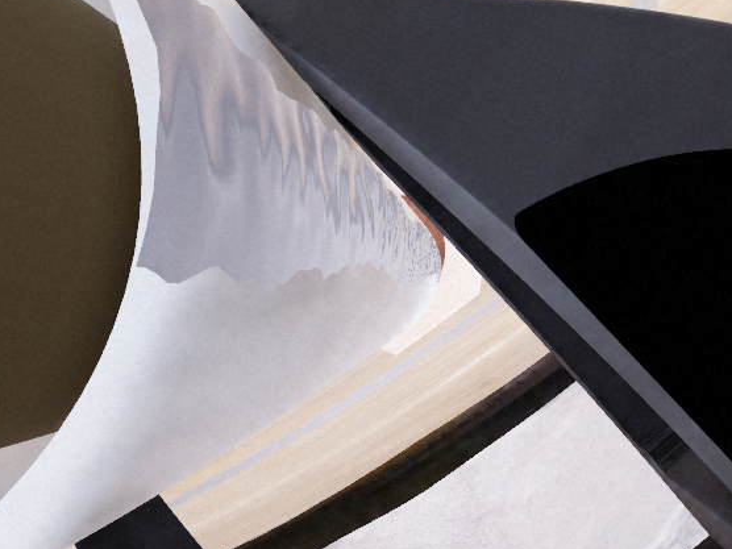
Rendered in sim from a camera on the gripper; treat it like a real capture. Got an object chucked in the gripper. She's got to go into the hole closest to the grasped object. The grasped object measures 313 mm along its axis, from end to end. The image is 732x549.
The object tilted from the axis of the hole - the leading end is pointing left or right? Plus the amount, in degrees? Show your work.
Leading end at [371, 270]
50 mm back along its center line: [338, 265]
If it were straight, that would be at [332, 286]
The difference has a component of 6.2 px right
At about 3.85 px/mm, that's 6.2 / 3.85 = 1.6 mm
Its tail end leans asin(1.6 / 50) = 2° that way, so its leading end points left
Final answer: left, 2°
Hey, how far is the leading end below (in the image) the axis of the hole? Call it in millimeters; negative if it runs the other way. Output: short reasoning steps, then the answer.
Leading end at [371, 270], hole at [382, 253]
Gap along the axis ≈ 28.2 mm
Pushed straight in, it lands at [386, 263]
Its miss has a component of 10.7 px down in the image
Scale that way ≈ 2.61 px/mm
Offset = 10.7 / 2.61 = 4.1 mm
Final answer: 4.1
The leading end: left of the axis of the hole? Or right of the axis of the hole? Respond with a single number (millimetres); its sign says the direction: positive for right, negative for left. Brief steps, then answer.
Leading end at [371, 270], hole at [382, 253]
Gap along the axis ≈ 28.2 mm
Pushed straight in, it lands at [386, 263]
Its miss has a component of 4.6 px right
Scale that way ≈ 2.57 px/mm
Offset = 4.6 / 2.57 = 1.8 mm
Final answer: 1.8
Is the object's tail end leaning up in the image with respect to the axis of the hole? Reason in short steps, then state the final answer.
Leading end at [371, 270]
50 mm back along its center line: [338, 265]
If it were straight, that would be at [332, 286]
The difference has a component of 21.2 px up in the image
At about 3.96 px/mm, that's 21.2 / 3.96 = 5.4 mm
Its tail end leans asin(5.4 / 50) = 6° that way, so its leading end points down in the image
Final answer: yes
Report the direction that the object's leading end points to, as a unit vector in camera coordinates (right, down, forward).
[0.25, 0.11, 0.96]
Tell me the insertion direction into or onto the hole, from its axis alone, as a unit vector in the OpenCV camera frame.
[0.28, 0.00, 0.96]
